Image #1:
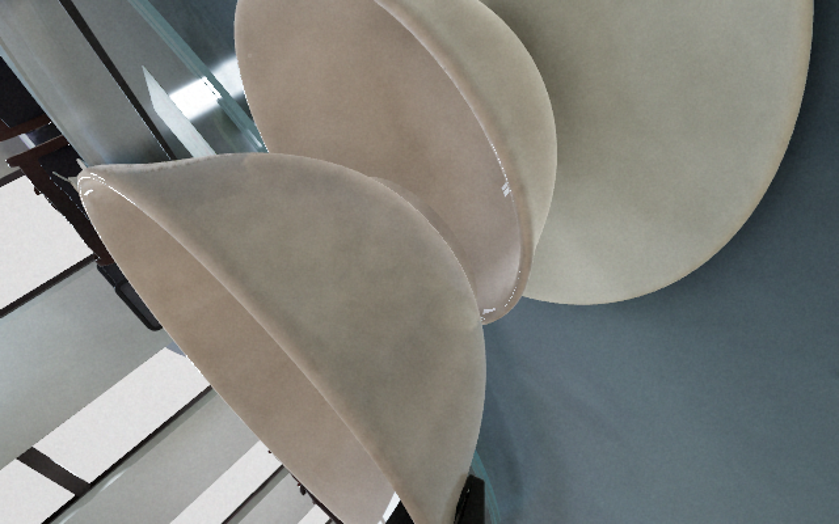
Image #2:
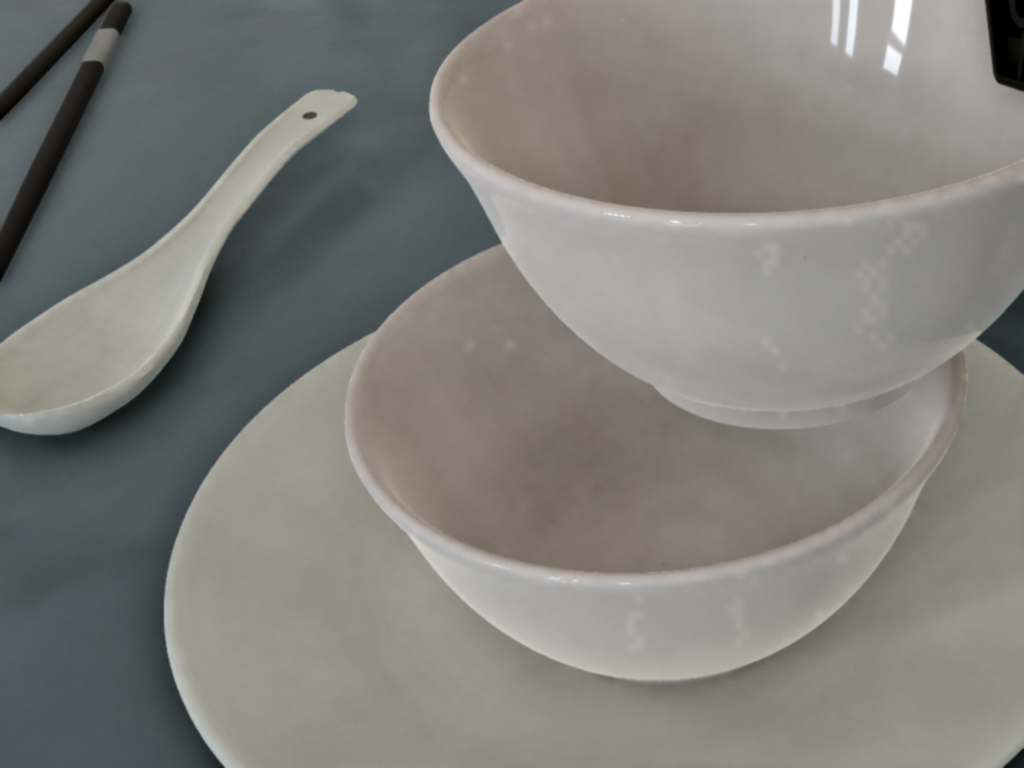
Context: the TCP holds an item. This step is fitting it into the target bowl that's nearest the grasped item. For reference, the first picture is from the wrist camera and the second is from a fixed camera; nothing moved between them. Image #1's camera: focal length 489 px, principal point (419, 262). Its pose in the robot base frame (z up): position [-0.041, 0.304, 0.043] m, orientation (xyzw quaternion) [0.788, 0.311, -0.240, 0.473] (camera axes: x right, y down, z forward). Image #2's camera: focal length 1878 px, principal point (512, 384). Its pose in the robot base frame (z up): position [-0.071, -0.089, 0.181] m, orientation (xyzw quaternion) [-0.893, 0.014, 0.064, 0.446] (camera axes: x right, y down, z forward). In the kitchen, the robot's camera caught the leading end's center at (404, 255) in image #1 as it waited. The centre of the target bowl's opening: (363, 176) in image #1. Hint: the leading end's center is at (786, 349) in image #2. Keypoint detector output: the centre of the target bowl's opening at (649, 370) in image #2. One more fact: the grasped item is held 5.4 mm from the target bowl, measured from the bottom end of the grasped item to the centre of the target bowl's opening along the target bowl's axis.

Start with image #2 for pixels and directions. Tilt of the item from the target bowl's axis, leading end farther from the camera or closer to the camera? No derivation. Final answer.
Closer
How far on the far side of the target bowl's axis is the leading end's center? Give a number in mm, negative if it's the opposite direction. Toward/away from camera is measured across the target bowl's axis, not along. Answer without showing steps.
-4
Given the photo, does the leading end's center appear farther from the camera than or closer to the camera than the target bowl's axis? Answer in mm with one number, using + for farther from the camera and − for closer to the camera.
-4
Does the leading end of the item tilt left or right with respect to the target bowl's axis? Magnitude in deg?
1° left
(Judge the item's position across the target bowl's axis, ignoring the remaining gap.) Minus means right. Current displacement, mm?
-24 mm
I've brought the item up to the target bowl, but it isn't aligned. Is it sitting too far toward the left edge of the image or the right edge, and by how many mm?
The right edge, 24 mm
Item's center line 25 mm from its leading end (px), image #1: (341, 309)
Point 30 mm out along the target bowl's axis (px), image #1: (279, 237)
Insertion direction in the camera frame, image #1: [0.67, -0.60, 0.44]
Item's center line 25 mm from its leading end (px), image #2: (780, 223)
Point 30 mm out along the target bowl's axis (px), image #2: (634, 230)
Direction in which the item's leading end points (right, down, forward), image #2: [0.11, 0.84, 0.53]
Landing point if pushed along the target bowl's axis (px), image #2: (787, 374)
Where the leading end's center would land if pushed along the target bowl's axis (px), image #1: (417, 244)
